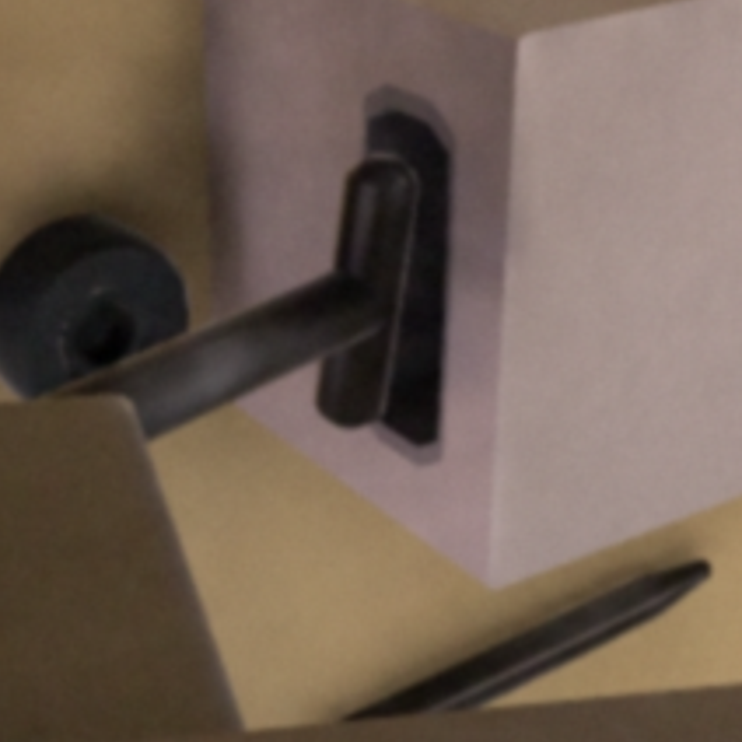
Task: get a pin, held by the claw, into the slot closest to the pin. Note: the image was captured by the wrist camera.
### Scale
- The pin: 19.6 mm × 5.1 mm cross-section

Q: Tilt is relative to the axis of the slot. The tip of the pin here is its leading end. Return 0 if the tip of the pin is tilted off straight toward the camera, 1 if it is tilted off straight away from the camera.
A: 1
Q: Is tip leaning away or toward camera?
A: away
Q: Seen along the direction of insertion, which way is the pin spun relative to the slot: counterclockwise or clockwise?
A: It's spun clockwise.
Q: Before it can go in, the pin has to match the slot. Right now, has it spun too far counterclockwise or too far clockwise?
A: clockwise
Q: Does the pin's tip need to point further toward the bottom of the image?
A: Yes
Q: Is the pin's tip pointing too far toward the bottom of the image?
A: No
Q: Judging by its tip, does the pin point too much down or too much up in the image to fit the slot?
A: up
